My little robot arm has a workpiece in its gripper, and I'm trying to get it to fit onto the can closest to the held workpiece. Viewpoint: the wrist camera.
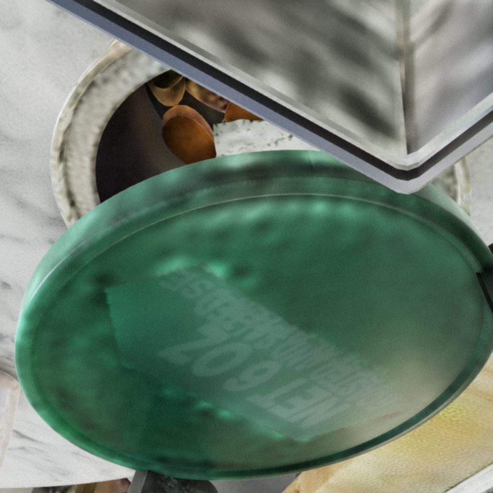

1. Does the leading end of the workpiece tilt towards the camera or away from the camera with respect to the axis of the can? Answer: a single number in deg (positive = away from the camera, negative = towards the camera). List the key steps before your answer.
Leading end at [259, 341]
10 mm back along its center line: [267, 386]
If it were straight, that would be at [252, 386]
The difference has a component of 1.7 px towards the camera
At about 2.93 px/mm, that's 1.7 / 2.93 = 0.6 mm
Its back end leans asin(0.6 / 10) = 3° that way, so its leading end points away from the camera
Answer: 3
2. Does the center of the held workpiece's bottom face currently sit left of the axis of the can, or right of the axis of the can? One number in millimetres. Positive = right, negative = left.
6.8
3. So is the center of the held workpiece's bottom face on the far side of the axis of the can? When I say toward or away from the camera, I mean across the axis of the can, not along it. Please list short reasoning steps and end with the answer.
Leading end at [259, 341], can at [249, 219]
Gap along the axis ≈ 23.1 mm
Pushed straight on, it lands at [274, 255]
Its miss has a component of 30.6 px away from the camera
Scale that way ≈ 3.34 px/mm
Offset = 30.6 / 3.34 = 9.2 mm
Answer: yes
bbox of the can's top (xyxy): [47, 16, 471, 342]
